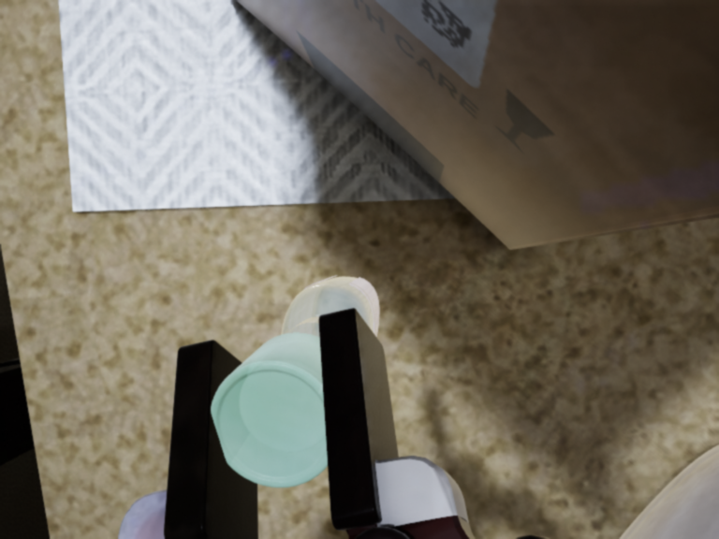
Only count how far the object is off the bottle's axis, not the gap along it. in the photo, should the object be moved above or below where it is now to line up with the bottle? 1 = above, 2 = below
1
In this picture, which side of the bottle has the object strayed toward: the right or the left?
It has strayed toward the right.
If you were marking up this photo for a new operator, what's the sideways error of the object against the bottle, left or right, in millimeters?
Right, 1.0 mm
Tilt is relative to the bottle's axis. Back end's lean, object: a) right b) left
b
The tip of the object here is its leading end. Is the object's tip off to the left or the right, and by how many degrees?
The right, 3.4°
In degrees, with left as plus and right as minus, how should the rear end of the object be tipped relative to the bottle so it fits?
-3.4°
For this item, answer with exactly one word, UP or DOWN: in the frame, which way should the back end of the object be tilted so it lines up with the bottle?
UP
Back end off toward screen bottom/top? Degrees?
Toward screen bottom, 7.0°
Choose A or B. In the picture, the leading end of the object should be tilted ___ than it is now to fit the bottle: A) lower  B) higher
A
